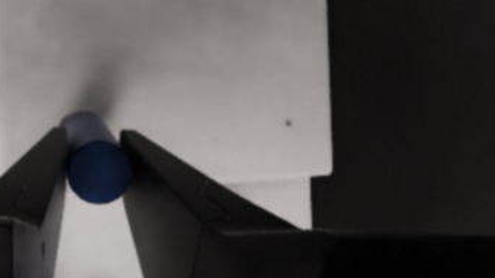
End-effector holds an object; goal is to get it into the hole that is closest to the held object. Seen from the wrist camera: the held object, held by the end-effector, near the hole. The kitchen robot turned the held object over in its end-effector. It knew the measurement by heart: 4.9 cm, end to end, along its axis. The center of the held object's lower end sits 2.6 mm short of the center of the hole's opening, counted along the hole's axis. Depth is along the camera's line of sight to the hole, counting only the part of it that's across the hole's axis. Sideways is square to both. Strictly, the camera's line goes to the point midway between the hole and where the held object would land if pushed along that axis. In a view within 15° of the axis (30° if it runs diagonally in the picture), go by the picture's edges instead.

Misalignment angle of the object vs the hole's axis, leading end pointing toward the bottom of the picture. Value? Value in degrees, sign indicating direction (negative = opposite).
-10
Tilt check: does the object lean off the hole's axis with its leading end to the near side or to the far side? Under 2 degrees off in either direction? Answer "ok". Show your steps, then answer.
Leading end at (85, 131)
30 mm back along its center line: (93, 152)
If it were straight, that would be at (115, 142)
The difference has a component of 16.4 px to the near side
At about 3.19 px/mm, that's 16.4 / 3.19 = 5.1 mm
Its back end leans asin(5.1 / 30) = 10° that way, so its leading end points to the far side
So: Far side
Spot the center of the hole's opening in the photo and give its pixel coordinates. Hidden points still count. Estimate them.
(79, 132)
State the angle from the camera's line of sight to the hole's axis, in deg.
17 degrees
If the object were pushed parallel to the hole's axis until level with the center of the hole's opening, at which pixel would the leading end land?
(83, 130)
